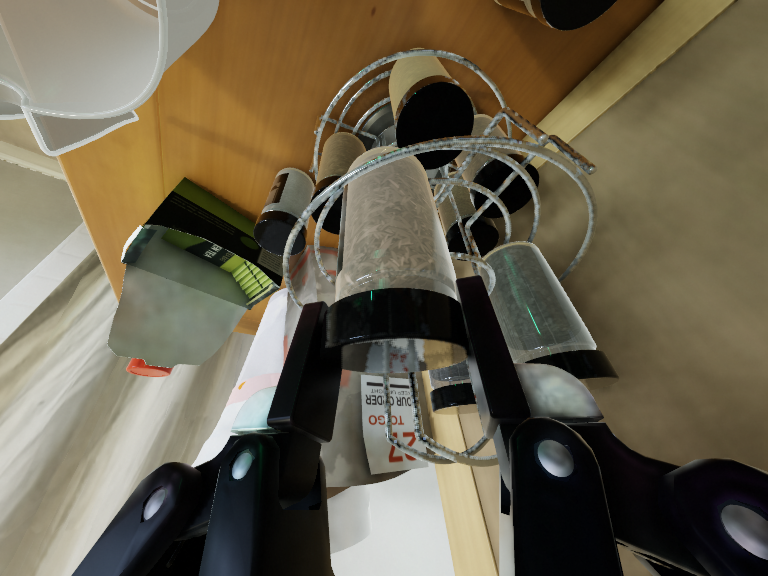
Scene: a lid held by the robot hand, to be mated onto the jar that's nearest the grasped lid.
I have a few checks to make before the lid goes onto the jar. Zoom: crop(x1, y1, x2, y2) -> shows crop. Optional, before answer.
crop(270, 180, 510, 420)
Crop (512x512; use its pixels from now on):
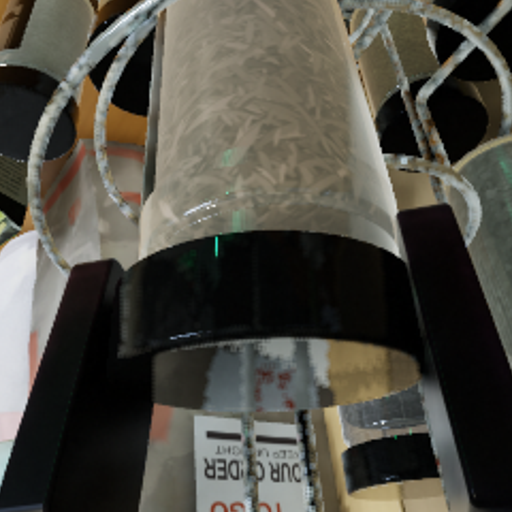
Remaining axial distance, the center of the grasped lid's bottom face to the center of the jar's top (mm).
3.5 mm
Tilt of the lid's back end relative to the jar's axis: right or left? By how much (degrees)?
2 degrees left
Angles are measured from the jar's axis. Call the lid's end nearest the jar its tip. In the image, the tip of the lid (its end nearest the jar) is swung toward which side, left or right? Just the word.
right
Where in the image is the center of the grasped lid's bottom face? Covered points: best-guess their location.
(264, 300)
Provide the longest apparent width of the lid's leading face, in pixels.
301
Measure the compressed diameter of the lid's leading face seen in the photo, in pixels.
116
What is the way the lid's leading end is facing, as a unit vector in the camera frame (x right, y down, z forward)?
[-0.02, -0.87, 0.49]
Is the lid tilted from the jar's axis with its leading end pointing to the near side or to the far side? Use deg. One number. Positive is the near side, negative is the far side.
6
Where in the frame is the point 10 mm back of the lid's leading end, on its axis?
(267, 365)
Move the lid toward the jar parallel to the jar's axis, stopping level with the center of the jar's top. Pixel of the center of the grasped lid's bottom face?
(262, 281)
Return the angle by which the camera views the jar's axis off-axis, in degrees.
60
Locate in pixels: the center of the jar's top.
(272, 279)
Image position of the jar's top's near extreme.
(266, 196)
